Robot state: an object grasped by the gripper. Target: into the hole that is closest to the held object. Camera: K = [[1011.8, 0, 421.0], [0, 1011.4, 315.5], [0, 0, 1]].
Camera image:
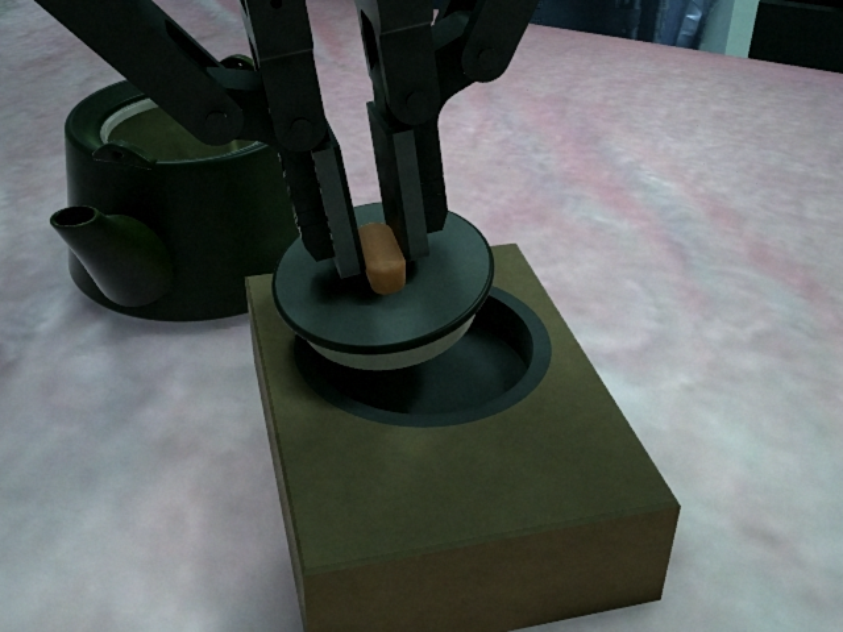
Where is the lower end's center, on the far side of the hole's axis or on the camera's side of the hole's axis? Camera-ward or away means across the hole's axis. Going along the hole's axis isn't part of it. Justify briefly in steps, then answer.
Lower end at (388, 305), hole at (422, 342)
Gap along the axis ≈ 6.8 mm
Pushed straight in, it lands at (388, 326)
Its miss has a component of 16.0 px away from the camera
Scale that way ≈ 2.16 px/mm
Offset = 16.0 / 2.16 = 7.4 mm
Final answer: far side
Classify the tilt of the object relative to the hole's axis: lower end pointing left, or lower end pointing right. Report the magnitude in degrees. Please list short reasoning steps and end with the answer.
Lower end at (388, 305)
20 mm back along its center line: (379, 249)
If it were straight, that would be at (387, 242)
The difference has a component of 7.9 px left
At about 3.85 px/mm, that's 7.9 / 3.85 = 2.1 mm
Its tail end leans asin(2.1 / 20) = 6° that way, so its lower end points right
Final answer: right, 6 degrees
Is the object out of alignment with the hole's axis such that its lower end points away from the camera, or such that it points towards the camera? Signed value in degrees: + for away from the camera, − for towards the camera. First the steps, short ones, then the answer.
If it were straight, the object would be seen about 55° from end-on
It's seen about 47° from end-on
Its tail end leans 55 - 47 = 8° towards the camera, so its lower end points away from the camera
Final answer: +8
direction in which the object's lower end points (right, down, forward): [0.09, 0.72, 0.69]
